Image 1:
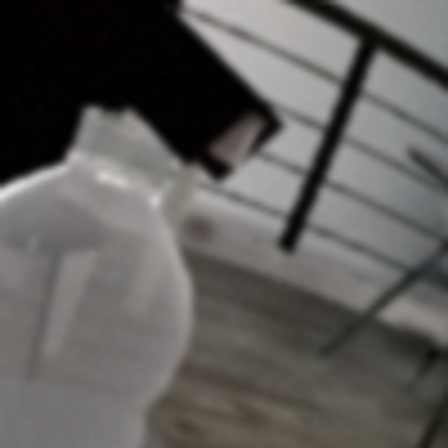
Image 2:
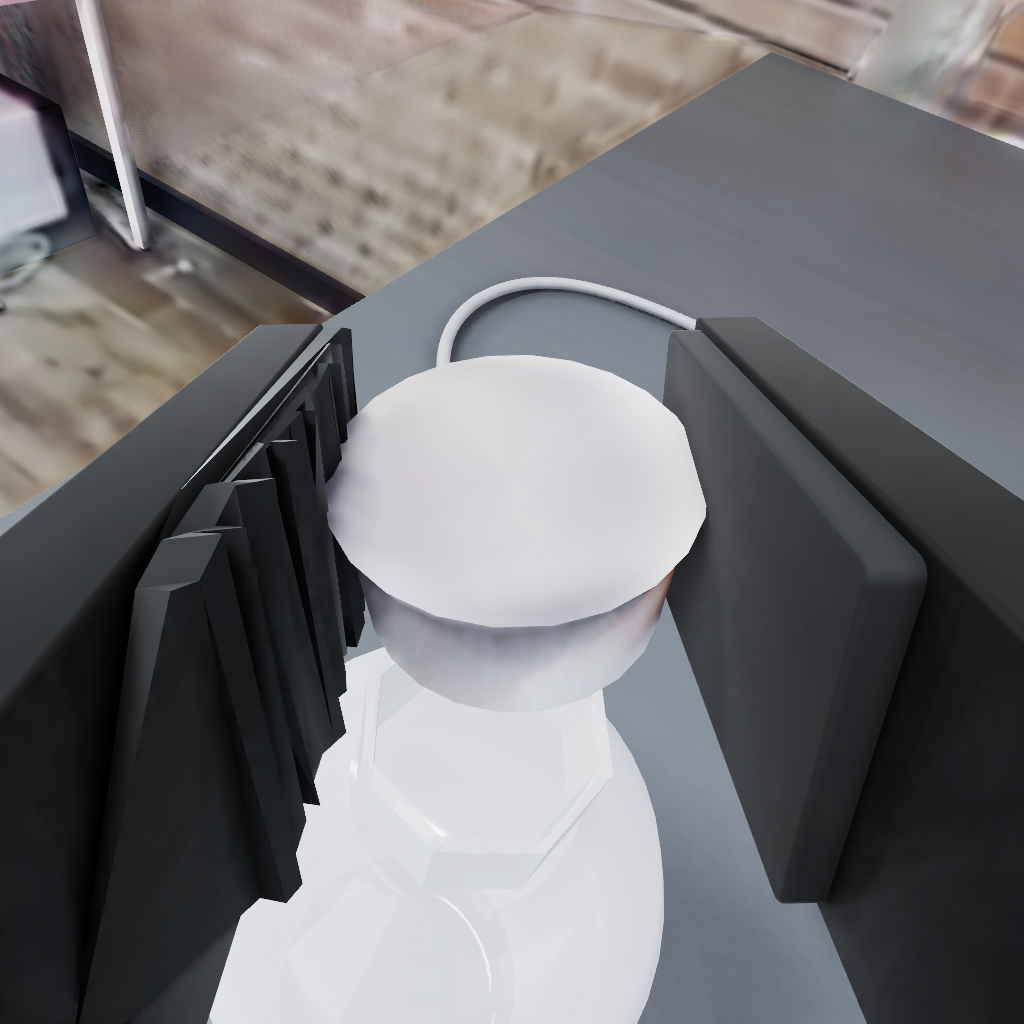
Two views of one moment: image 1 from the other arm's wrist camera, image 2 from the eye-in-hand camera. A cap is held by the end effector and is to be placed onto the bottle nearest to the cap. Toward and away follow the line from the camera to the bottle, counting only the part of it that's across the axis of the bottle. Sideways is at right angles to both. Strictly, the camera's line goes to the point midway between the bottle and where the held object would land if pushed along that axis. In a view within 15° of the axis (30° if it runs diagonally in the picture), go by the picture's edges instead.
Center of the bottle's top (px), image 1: [132, 127]
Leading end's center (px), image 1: [183, 138]
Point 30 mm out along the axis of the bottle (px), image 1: [164, 32]
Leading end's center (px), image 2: [514, 577]
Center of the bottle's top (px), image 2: [487, 720]
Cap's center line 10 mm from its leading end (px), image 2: [515, 515]
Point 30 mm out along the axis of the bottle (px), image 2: [550, 537]
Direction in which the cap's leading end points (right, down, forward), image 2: [0.00, 0.67, 0.74]
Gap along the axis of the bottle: 4.7 mm
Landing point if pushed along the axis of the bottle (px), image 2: [507, 601]
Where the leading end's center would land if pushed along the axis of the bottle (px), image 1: [178, 152]

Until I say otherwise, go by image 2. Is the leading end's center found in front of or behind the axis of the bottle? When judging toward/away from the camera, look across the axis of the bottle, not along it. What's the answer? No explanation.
Behind

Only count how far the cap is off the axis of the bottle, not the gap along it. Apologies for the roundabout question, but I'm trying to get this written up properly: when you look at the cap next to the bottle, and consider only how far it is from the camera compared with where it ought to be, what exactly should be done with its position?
Move it closer to the camera

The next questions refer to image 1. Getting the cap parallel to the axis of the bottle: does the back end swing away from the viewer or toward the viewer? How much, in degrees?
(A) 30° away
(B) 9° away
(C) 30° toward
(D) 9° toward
D
